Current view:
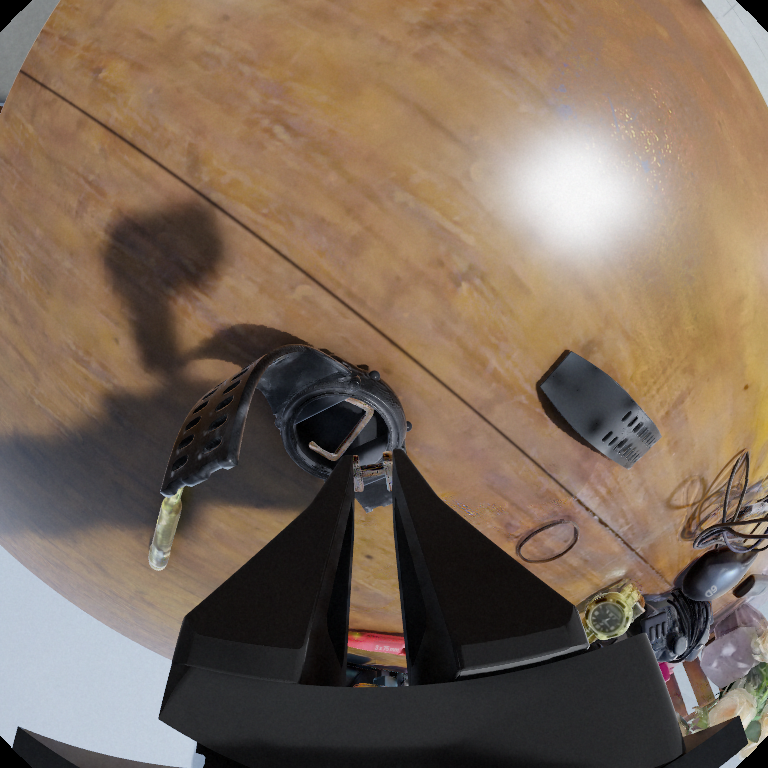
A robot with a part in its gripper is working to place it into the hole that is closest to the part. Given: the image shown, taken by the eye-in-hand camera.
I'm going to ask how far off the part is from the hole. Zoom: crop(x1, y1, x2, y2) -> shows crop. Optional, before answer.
crop(220, 310, 510, 600)
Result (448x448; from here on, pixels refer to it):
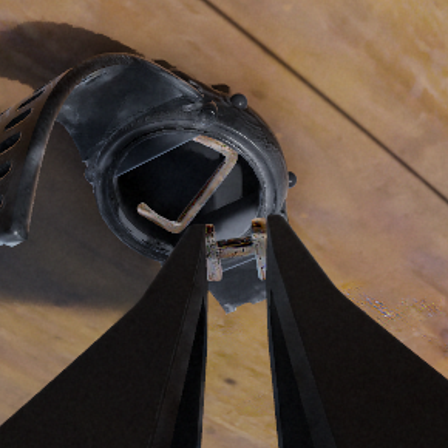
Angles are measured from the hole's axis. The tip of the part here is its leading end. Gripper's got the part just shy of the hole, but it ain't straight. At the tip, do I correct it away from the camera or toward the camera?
Toward
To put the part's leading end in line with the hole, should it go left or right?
left
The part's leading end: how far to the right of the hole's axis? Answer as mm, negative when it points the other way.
+12.4
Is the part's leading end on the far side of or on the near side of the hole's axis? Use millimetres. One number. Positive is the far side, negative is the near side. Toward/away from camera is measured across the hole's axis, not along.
-1.7
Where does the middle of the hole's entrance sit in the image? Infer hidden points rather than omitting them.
(185, 199)
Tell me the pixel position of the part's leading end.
(236, 247)
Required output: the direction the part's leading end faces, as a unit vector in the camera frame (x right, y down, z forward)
[-0.03, -0.35, 0.94]
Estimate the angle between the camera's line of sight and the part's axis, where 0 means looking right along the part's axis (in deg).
34
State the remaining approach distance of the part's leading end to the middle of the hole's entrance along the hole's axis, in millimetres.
17.1 mm
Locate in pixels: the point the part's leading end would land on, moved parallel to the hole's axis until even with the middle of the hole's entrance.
(238, 199)
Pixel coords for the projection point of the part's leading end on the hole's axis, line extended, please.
(177, 246)
